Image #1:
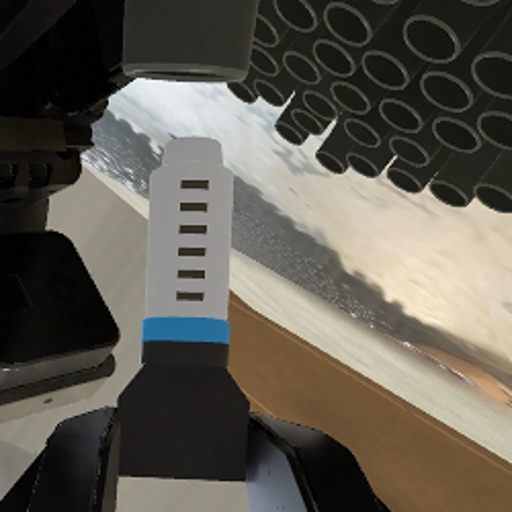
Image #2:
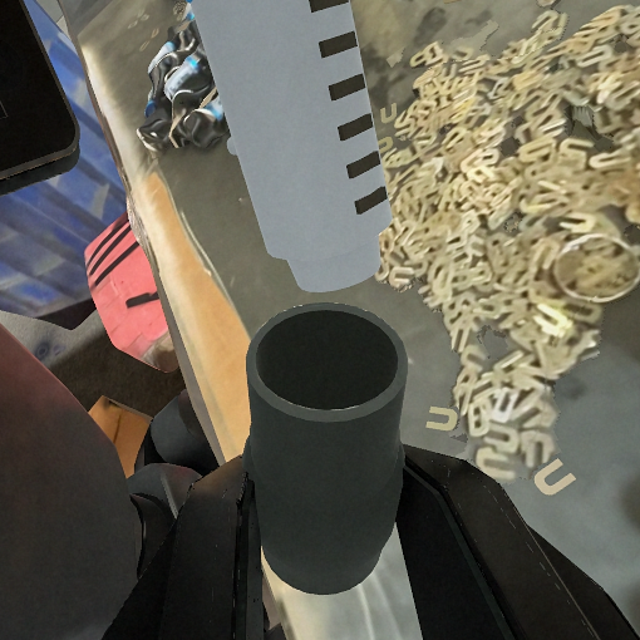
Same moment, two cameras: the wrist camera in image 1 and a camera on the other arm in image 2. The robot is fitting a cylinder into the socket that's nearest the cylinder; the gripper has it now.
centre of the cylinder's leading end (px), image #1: (192, 147)
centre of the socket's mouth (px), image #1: (183, 76)
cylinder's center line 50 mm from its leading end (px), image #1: (181, 432)
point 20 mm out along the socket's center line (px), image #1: (172, 201)
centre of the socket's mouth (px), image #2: (326, 353)
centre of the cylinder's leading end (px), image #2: (338, 273)
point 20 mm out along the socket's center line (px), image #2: (328, 215)
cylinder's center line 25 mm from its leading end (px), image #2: (279, 38)
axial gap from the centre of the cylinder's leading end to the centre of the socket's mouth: 10.9 mm
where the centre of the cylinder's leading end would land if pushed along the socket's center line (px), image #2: (336, 340)
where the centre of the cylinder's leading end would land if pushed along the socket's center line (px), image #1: (200, 76)

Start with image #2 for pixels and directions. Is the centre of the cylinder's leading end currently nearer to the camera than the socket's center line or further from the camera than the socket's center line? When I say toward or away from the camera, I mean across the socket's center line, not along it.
further

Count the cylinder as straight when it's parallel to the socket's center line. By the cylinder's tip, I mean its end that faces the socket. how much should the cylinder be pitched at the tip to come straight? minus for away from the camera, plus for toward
-15.7°

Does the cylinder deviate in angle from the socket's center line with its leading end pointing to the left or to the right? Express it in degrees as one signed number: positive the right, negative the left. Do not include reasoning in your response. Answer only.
14.8

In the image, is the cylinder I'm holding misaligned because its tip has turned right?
Yes
